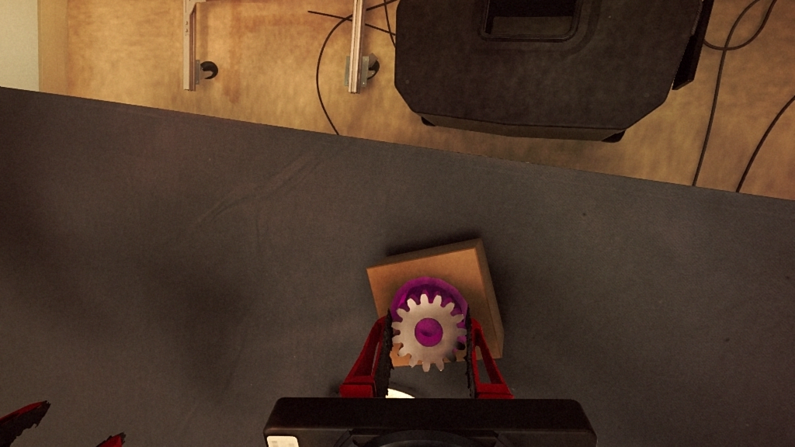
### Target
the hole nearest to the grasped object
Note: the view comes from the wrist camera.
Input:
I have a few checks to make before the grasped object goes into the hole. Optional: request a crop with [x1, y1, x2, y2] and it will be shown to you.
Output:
[370, 270, 510, 410]
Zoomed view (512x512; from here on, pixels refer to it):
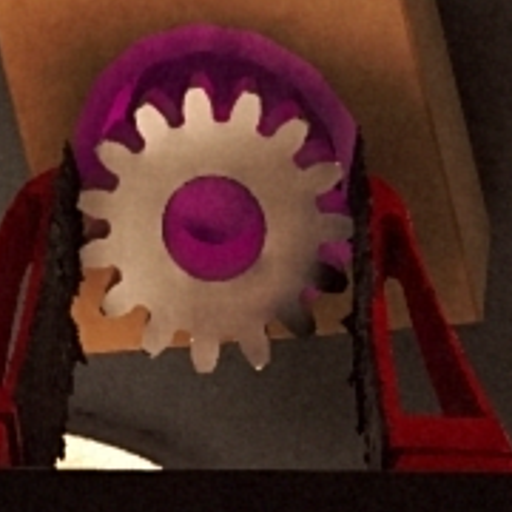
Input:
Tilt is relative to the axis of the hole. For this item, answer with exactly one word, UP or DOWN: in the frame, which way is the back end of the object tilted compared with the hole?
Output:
UP
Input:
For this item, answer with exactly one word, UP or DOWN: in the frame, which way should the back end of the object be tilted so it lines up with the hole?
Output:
DOWN
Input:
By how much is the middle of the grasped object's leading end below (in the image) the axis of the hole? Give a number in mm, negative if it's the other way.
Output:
0.3
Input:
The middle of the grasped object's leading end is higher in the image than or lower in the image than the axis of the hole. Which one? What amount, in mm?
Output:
lower, 0.3 mm
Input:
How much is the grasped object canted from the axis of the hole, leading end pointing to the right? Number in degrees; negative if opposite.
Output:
-13
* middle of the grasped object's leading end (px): (215, 198)
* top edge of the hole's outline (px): (217, 51)
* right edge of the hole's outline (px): (341, 189)
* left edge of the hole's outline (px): (98, 157)
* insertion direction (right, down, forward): [0.33, -0.11, 0.94]
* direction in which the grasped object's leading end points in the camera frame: [0.10, 0.11, 0.99]
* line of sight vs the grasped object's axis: 10°
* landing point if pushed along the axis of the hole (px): (229, 176)
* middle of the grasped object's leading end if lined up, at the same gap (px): (202, 194)
